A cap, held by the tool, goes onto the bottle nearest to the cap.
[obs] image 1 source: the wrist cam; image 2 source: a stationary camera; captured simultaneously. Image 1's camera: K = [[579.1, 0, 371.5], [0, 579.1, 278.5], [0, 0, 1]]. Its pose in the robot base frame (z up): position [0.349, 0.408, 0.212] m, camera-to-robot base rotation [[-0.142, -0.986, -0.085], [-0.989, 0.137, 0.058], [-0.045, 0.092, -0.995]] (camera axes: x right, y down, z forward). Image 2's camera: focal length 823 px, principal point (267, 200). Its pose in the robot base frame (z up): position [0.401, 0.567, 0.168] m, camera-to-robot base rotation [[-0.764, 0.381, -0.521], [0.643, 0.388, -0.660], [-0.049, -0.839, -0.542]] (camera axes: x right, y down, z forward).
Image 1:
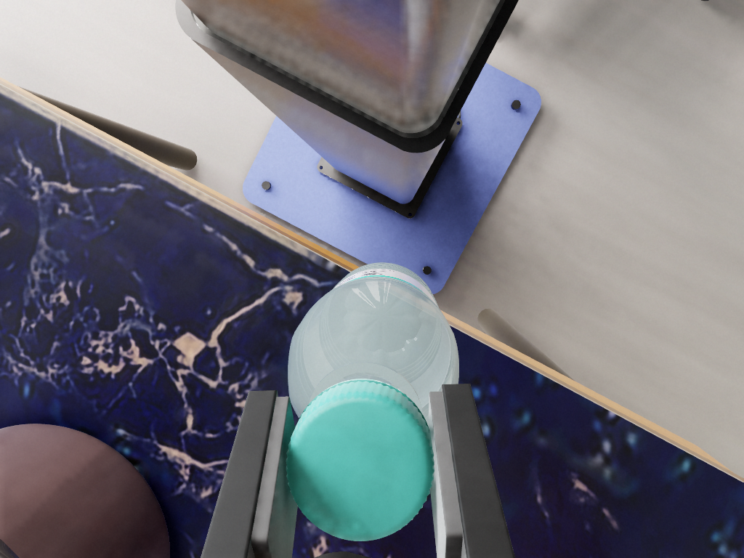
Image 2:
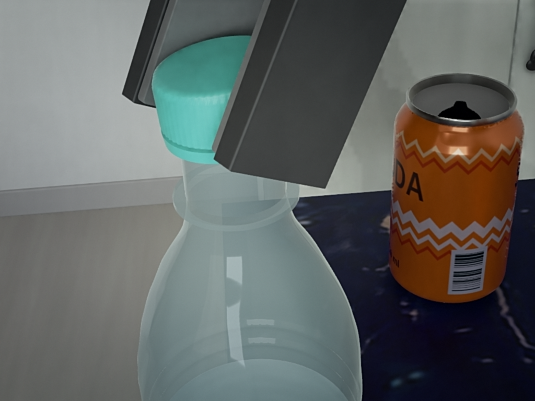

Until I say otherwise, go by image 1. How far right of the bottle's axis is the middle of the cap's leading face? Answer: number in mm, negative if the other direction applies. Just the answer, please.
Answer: 0.6

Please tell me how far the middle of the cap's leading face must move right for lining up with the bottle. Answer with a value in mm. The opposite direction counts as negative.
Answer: -0.6

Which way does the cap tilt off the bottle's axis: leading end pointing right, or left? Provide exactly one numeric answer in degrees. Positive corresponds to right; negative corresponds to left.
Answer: 0

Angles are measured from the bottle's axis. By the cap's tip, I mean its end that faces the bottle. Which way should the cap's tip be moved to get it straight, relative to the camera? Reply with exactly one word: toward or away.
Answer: toward

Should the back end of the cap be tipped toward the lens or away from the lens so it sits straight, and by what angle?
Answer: Away from the lens, 6°

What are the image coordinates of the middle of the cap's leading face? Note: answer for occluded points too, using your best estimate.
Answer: (362, 447)

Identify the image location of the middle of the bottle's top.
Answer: (364, 420)

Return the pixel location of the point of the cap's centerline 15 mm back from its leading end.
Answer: (360, 466)

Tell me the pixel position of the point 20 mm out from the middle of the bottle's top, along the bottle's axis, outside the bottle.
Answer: (359, 449)

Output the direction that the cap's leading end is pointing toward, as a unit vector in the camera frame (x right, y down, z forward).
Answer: [0.02, 0.02, 1.00]

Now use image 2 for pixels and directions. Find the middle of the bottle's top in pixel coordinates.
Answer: (235, 188)

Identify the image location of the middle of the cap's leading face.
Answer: (232, 126)

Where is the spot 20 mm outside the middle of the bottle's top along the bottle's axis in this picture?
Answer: (230, 117)

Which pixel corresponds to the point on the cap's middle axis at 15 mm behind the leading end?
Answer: (220, 70)

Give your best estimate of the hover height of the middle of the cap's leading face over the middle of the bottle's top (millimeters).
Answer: 17.2 mm

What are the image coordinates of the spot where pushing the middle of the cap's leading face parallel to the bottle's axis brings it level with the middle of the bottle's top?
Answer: (237, 186)

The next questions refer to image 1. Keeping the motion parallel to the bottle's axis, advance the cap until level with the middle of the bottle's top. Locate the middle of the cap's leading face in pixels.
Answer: (366, 423)

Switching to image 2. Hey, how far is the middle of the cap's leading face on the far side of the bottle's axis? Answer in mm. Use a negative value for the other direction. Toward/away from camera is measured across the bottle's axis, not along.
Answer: 0.8

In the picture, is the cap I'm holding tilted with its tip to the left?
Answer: No

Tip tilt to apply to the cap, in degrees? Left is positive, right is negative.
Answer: +6°
